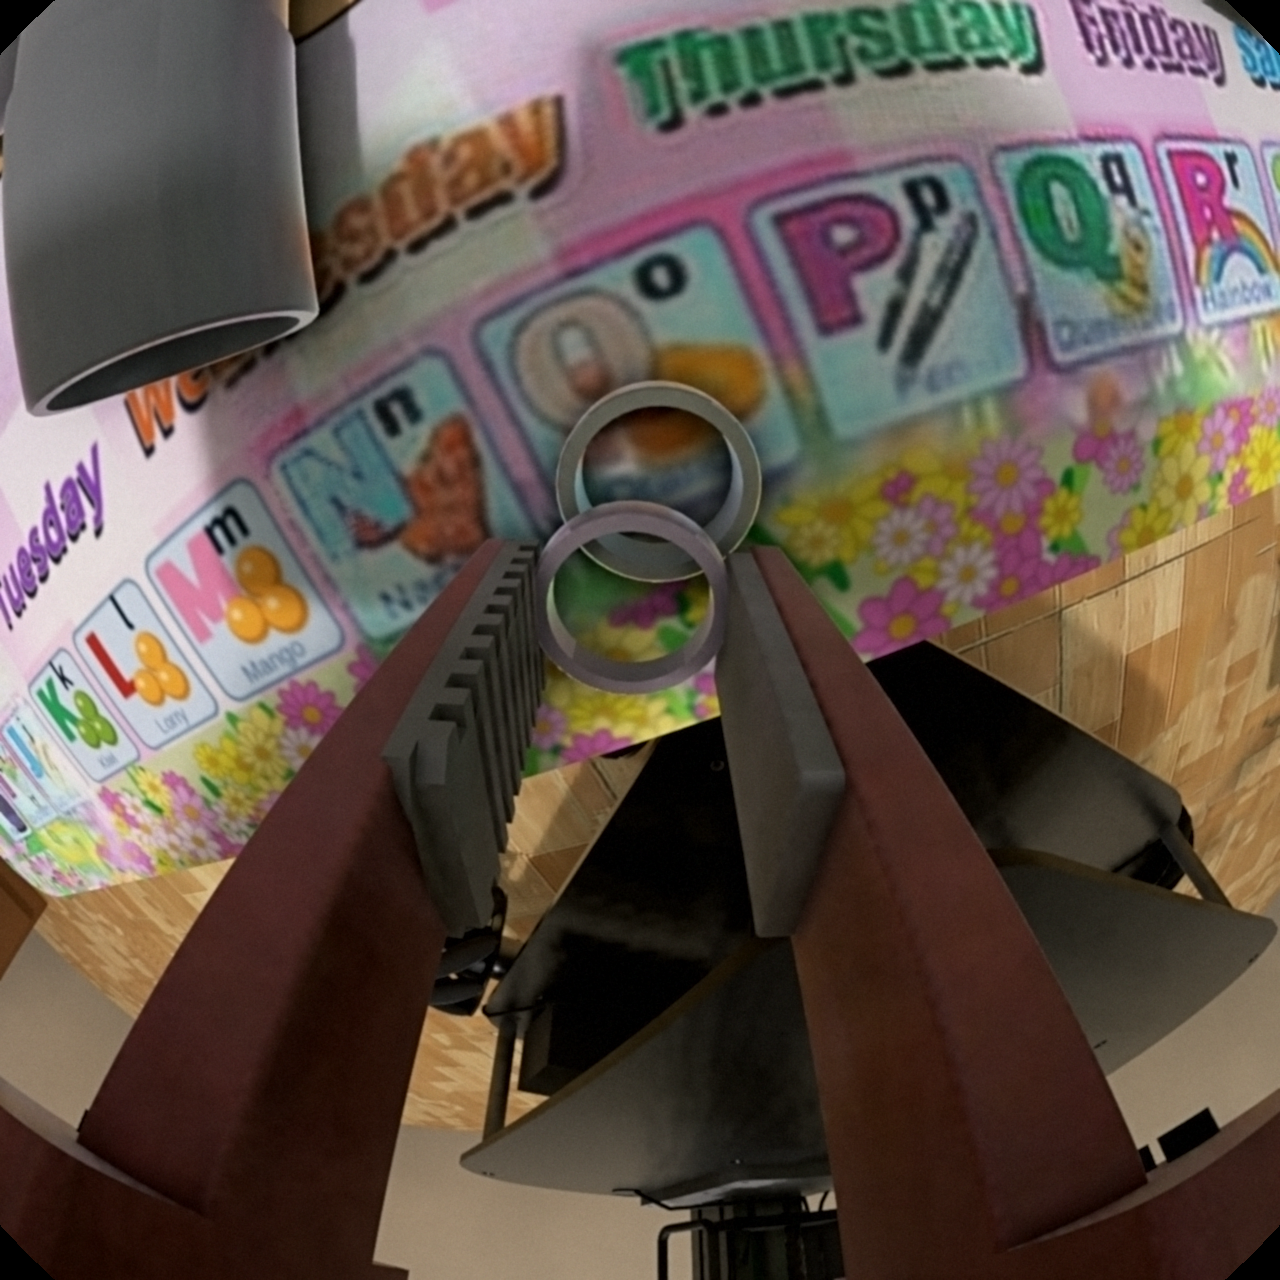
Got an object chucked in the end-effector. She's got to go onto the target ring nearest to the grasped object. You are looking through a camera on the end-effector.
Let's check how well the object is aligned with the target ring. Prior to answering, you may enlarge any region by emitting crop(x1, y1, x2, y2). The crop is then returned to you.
crop(340, 160, 1030, 850)
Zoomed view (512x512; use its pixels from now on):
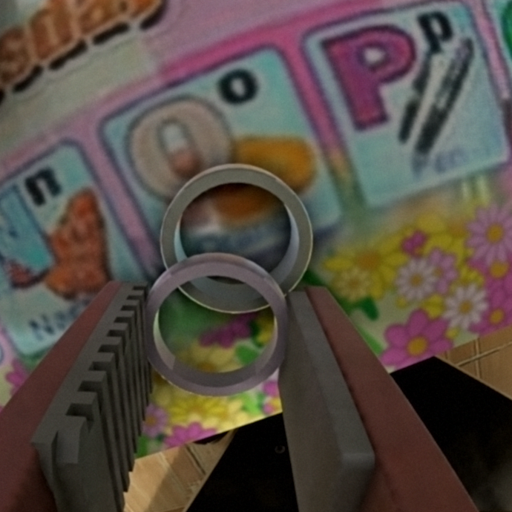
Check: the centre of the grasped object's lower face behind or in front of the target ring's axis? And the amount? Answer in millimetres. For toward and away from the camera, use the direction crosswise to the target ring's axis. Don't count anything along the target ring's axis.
Behind, 12.9 mm
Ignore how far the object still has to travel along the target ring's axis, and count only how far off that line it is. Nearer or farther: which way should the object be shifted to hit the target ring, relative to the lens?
Nearer
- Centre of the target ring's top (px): (236, 243)
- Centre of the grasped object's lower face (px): (216, 322)
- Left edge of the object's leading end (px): (144, 323)
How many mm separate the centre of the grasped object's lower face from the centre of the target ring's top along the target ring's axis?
Can't tell exactly when looking along the axis: about 0 to 11 mm. A side view would help.
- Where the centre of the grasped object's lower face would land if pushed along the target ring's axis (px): (216, 317)
